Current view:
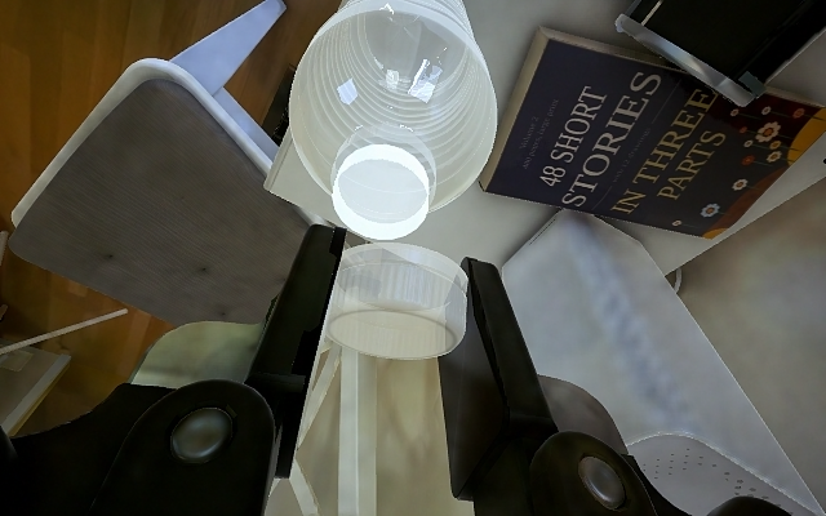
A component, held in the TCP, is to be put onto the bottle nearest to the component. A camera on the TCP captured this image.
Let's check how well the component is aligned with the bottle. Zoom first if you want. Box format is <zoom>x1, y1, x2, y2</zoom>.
<zoom>250, 70, 560, 380</zoom>
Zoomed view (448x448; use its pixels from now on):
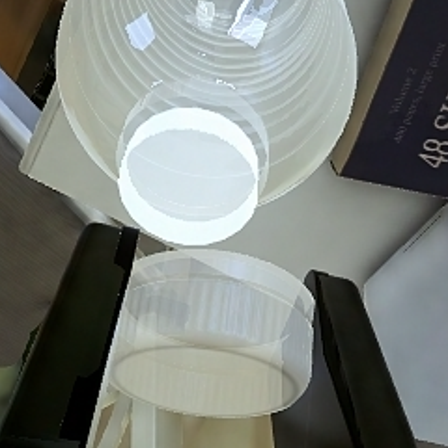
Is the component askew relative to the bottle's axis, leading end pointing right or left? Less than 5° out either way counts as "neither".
neither
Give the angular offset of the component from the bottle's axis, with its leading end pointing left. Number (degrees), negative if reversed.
-1
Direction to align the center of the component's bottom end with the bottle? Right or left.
Left
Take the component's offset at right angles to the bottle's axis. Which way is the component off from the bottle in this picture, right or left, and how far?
Right, 6 mm
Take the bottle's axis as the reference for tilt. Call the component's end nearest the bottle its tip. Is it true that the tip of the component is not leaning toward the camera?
No
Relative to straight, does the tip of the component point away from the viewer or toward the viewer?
toward
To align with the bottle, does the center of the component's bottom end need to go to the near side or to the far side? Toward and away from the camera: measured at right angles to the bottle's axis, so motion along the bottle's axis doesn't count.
Near side
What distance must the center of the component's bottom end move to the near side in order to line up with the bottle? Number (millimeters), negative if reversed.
5
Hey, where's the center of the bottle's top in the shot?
(188, 192)
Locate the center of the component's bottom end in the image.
(213, 307)
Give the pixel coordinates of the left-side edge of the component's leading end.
(111, 293)
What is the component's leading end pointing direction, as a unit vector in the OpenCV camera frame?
[0.08, -0.83, 0.54]
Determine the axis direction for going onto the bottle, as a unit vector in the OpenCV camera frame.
[0.04, -0.67, 0.74]
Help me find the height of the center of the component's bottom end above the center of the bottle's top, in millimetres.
19
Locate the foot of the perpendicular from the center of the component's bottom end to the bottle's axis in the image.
(173, 273)
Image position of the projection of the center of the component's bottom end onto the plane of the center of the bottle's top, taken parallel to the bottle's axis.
(221, 224)
